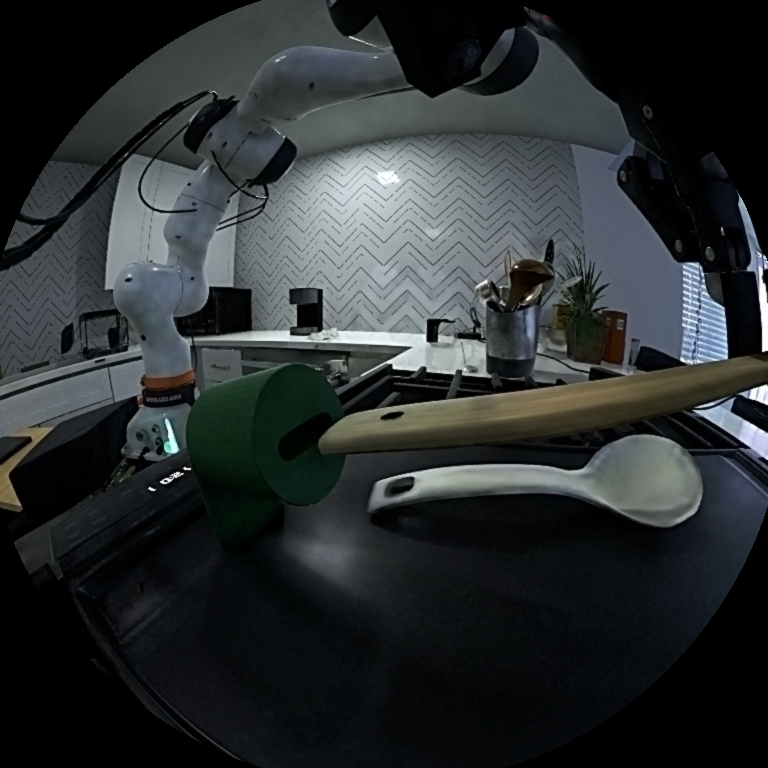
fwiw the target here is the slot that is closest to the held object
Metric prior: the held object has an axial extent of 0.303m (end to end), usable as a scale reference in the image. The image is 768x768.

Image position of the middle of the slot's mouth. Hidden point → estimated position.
(308, 434)
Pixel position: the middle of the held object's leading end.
(337, 432)
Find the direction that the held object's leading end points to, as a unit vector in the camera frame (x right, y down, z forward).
[-0.93, 0.15, 0.35]
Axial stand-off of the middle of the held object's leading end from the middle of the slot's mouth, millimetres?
11.4 mm
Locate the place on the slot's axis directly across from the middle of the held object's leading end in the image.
(337, 432)
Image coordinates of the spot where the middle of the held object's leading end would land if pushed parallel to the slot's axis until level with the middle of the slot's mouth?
(308, 433)
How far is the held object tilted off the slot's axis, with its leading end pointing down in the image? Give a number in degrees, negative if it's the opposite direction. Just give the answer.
1
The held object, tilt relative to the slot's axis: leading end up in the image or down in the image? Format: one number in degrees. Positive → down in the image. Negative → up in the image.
1
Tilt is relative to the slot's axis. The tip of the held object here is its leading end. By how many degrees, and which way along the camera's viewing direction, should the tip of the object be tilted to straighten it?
4° away from the camera
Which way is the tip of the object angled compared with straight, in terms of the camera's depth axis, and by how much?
Toward the camera, 4°
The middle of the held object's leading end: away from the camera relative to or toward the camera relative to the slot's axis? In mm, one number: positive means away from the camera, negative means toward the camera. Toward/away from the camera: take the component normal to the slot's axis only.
-0.1
